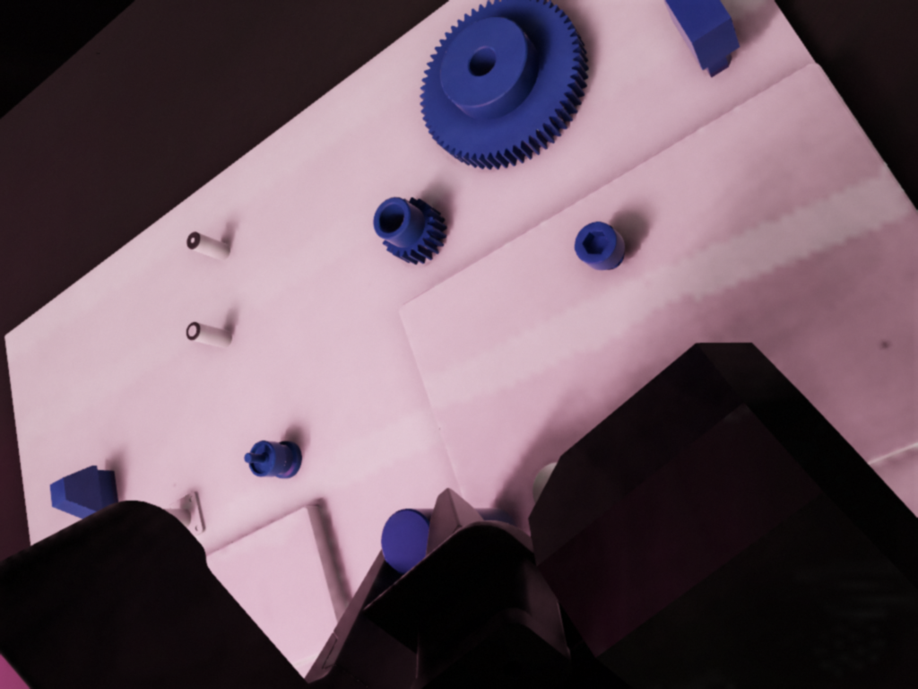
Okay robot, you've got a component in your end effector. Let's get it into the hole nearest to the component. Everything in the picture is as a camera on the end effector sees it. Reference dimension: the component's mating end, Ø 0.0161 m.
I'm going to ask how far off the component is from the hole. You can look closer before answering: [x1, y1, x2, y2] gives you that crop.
[330, 400, 600, 670]
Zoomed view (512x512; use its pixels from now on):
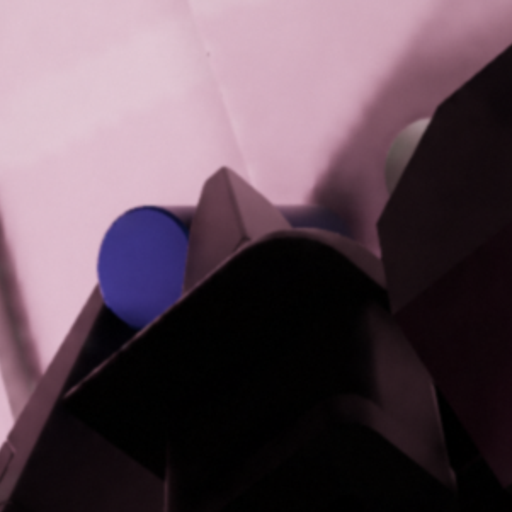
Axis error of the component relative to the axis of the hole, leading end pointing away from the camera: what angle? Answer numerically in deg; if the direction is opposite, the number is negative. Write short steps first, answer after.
If it were straight, the component would be seen about 26° from end-on
It's seen about 27° from end-on
Its rear end leans 27 - 26 = 1° farther from the camera, so its leading end points closer to the camera
Final answer: -1
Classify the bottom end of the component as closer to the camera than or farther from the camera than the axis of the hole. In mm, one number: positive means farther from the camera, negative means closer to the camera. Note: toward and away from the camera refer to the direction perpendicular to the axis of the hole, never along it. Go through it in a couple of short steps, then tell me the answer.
Leading end at (314, 255), hole at (434, 172)
Gap along the axis ≈ 3.6 mm
Pushed straight in, it lands at (323, 254)
Its miss has a component of 115.3 px farther from the camera
Scale that way ≈ 5.77 px/mm
Offset = 115.3 / 5.77 = 20.0 mm
Final answer: 20.0
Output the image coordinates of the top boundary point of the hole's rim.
(431, 118)
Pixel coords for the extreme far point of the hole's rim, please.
(385, 174)
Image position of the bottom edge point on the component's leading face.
(316, 307)
